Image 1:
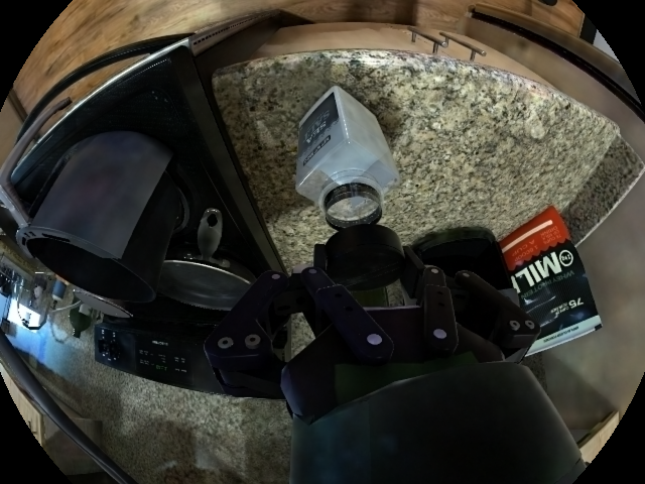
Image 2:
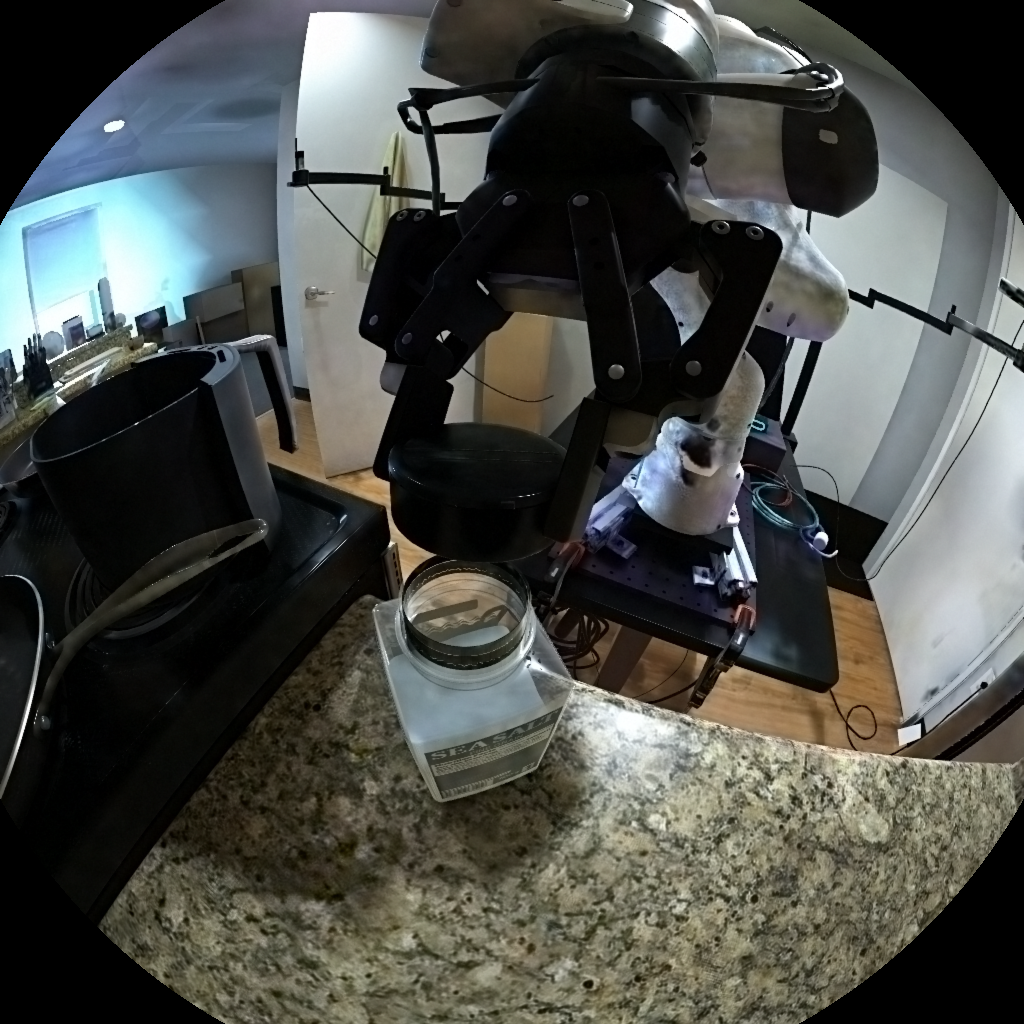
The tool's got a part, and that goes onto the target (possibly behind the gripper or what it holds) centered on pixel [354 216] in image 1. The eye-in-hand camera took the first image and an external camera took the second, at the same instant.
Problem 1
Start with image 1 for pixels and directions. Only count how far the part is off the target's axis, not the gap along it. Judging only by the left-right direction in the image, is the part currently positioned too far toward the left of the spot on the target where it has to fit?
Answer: No

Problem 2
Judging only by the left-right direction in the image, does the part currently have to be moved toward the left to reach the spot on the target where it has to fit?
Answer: Yes

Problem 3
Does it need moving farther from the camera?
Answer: Yes.

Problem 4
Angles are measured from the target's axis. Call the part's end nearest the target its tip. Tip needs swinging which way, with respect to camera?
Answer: Toward the camera.

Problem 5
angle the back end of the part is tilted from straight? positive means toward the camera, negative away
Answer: +7°
